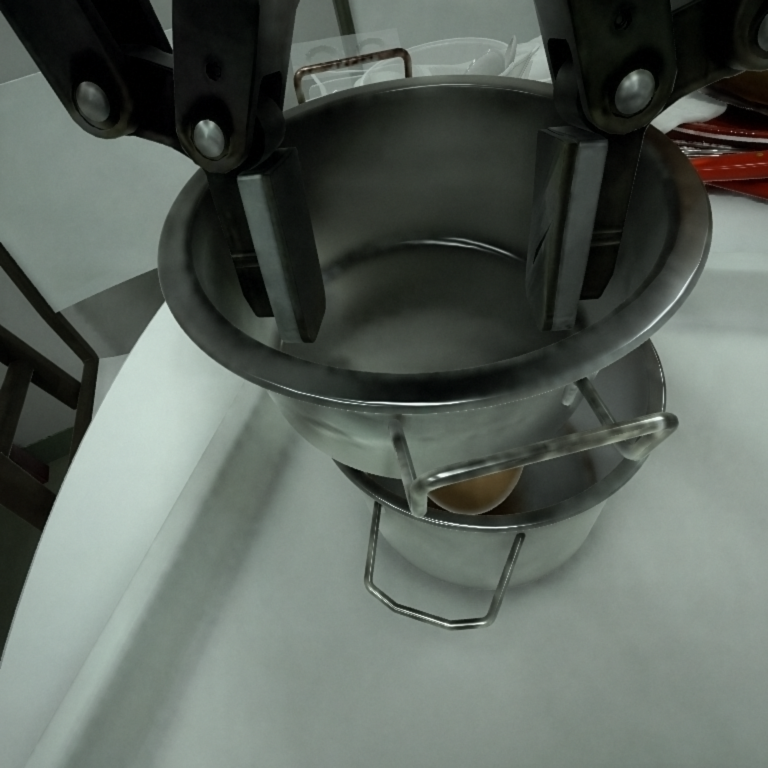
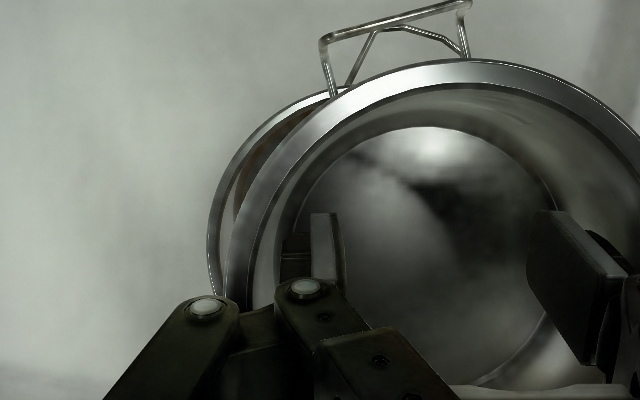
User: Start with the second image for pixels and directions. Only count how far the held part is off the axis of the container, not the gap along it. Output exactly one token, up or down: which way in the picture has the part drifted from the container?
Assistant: down

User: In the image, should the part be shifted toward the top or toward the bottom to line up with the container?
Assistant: Toward the top

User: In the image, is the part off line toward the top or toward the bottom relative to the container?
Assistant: Toward the bottom

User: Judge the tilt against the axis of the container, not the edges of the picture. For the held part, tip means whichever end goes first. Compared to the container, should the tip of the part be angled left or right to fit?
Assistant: Left.

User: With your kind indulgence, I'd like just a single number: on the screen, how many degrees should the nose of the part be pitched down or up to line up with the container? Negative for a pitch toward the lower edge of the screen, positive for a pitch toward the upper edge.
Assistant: +3°

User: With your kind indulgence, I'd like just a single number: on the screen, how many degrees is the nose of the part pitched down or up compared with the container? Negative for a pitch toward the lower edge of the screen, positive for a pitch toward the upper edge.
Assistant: -3°

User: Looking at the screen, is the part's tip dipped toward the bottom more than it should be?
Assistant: Yes

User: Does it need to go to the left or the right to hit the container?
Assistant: left

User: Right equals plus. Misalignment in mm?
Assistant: 14 mm
